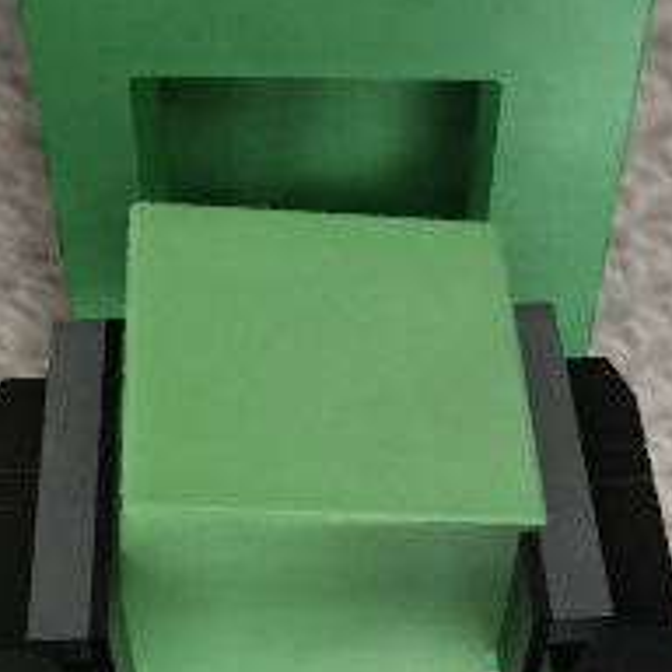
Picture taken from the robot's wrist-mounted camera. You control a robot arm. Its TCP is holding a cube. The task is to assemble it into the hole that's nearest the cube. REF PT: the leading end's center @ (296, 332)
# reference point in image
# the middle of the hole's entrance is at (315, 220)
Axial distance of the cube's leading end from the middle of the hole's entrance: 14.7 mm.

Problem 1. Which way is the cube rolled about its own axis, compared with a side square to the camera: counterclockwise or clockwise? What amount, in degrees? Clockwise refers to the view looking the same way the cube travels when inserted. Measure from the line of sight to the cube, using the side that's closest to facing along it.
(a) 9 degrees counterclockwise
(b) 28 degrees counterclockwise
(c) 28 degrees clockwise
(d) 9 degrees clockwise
d
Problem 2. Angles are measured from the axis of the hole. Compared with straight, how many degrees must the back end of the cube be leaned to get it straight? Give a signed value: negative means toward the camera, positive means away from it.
-3°
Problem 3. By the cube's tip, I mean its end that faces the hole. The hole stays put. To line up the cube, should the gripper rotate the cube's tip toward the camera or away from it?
Rotate the tip 3° away from the camera.
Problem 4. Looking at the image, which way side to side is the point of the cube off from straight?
Left
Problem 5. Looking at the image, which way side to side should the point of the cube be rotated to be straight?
Right
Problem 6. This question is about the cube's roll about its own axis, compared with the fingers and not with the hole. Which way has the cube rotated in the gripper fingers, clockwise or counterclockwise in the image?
Clockwise
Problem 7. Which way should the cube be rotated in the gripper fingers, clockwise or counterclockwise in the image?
Counterclockwise
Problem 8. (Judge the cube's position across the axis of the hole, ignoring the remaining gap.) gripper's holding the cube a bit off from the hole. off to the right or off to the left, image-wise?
to the left
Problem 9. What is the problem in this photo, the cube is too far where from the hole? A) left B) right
A
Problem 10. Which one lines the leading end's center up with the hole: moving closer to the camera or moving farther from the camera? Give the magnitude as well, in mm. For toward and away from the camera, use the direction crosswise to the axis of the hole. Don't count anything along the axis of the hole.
2.6 mm closer
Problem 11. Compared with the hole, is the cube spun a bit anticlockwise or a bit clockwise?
clockwise
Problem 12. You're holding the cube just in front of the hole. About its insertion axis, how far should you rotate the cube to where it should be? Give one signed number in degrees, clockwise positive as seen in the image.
-7°
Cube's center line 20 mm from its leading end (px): (305, 486)
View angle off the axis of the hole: 42 degrees
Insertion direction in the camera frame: [0.01, -0.78, 0.63]
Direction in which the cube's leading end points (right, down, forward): [-0.05, -0.81, 0.58]
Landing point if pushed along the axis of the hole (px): (300, 237)
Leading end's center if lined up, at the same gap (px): (313, 315)
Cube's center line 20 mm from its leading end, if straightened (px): (291, 479)
